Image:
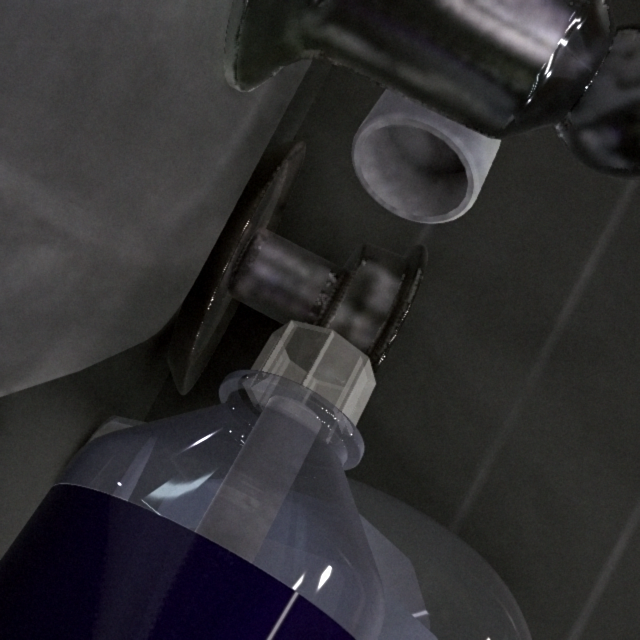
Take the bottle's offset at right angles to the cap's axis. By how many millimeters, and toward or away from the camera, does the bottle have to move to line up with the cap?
11 mm toward the camera.

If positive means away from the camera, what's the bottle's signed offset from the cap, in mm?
+11 mm
